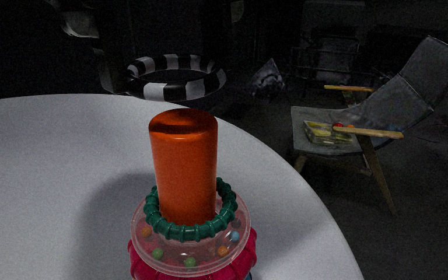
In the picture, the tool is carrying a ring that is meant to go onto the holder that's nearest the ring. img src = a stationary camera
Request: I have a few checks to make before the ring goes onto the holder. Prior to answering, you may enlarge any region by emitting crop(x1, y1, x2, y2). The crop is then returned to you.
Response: crop(90, 20, 250, 180)
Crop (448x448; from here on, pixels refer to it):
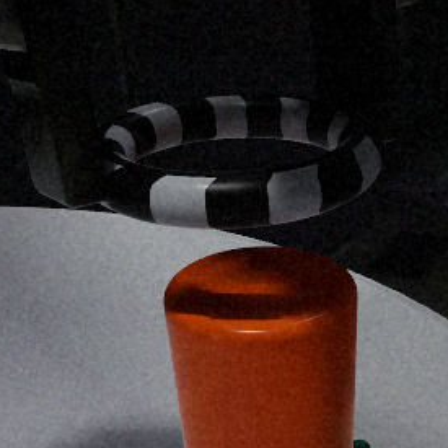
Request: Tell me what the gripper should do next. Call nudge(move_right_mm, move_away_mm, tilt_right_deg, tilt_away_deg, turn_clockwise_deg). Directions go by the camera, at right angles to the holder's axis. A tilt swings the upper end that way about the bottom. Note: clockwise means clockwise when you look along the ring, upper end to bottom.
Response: nudge(4.1, -8.2, 0, 0, 0)
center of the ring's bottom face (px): x=234, y=177
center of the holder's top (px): x=261, y=280
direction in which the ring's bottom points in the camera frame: [-0.01, 0.86, 0.52]
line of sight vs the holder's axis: 63 degrees
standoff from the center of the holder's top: 19.7 mm
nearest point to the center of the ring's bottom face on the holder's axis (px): x=255, y=191
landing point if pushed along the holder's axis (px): x=240, y=264
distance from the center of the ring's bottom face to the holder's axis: 9.2 mm
